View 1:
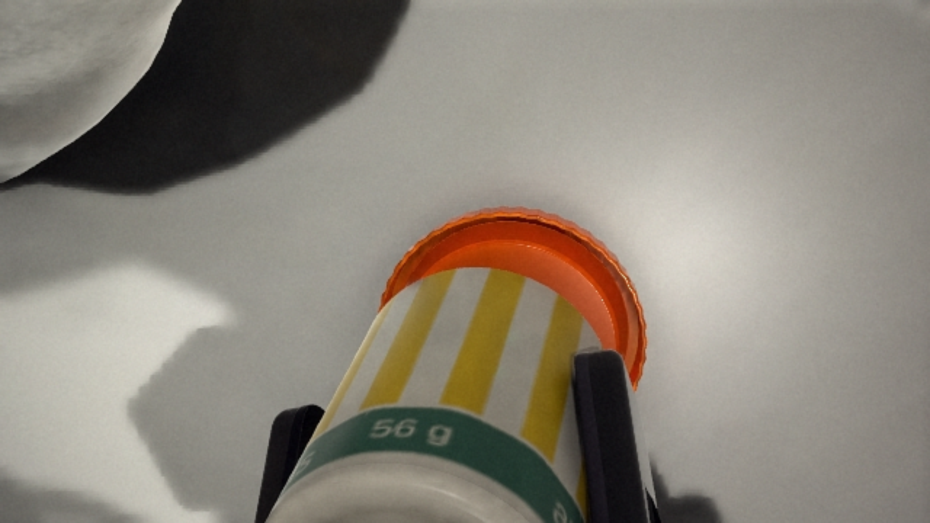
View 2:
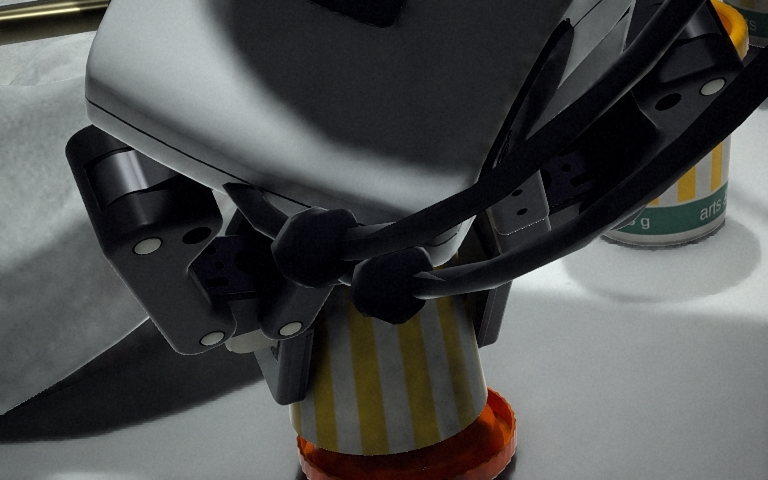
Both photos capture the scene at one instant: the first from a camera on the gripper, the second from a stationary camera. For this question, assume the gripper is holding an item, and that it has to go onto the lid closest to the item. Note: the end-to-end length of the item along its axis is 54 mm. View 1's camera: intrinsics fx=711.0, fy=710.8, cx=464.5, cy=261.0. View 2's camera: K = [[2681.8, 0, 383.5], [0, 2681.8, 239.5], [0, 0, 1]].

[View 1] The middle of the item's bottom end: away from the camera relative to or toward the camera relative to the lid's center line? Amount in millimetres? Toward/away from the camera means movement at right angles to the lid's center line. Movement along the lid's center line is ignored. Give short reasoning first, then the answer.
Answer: View 1: leading end at (482, 388), lid at (507, 346)
View 2: leading end at (388, 403), lid at (405, 423)
Let g be the gap along the axis, d the offset away from view 1's camera, and s the offset to the right in view 1
s ≈ -2.7 mm
In view 1 it looks 8.5 mm out along the axis: 0.44 g + 0.9 d + 0.02 s = 8.5
In view 2 it looks 5.1 mm out along the axis: 0.86 g - 0.51 d - 0.09 s = 5.1
Solving: g = 8.7 mm, d = 5.2 mm
Answer: away, 5.2 mm
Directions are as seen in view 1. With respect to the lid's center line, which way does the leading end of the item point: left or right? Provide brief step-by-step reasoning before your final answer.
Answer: Leading end at (482, 388)
30 mm back along its center line: (449, 488)
If it were straight, that would be at (455, 492)
The difference has a component of 6.7 px left
At about 7.1 px/mm, that's 6.7 / 7.1 = 0.9 mm
Its back end leans asin(0.9 / 30) = 2° that way, so its leading end points right
Answer: right
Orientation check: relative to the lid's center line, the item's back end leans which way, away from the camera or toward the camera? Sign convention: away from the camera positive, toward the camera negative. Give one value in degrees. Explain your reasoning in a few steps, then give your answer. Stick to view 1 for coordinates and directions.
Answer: Leading end at (482, 388)
30 mm back along its center line: (449, 488)
If it were straight, that would be at (455, 492)
The difference has a component of 2.3 px toward the camera
At about 5.85 px/mm, that's 2.3 / 5.85 = 0.4 mm
Its back end leans asin(0.4 / 30) = 1° that way, so its leading end points away from the camera
Answer: -1
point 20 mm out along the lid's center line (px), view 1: (495, 399)
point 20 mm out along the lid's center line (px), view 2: (398, 349)
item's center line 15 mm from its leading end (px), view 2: (380, 346)
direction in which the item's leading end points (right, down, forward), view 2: [0.12, 0.89, 0.44]
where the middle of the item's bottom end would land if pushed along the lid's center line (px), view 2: (391, 435)
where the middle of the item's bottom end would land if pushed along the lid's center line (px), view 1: (488, 366)
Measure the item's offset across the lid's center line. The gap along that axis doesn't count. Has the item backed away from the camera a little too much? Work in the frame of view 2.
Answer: No
